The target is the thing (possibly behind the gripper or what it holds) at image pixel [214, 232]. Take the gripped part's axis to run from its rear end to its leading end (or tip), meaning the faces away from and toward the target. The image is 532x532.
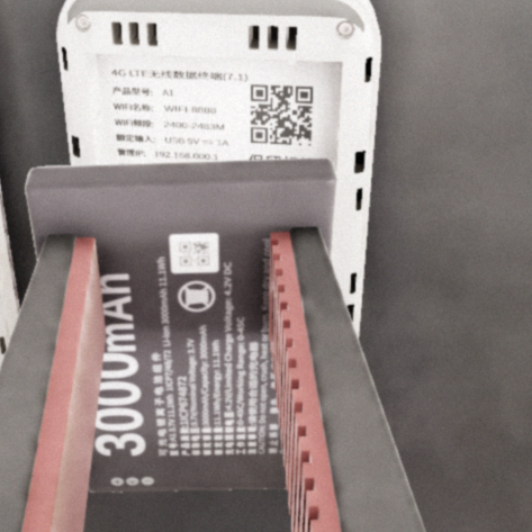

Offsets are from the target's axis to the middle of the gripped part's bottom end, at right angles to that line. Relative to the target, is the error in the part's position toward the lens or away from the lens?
Away from the lens
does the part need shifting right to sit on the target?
no
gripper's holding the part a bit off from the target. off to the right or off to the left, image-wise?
to the right
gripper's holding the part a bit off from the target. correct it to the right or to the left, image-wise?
to the left
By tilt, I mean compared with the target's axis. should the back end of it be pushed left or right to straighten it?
left
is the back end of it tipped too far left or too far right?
right
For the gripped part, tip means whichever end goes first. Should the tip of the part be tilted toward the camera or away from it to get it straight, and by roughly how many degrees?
Away from the camera, 3°
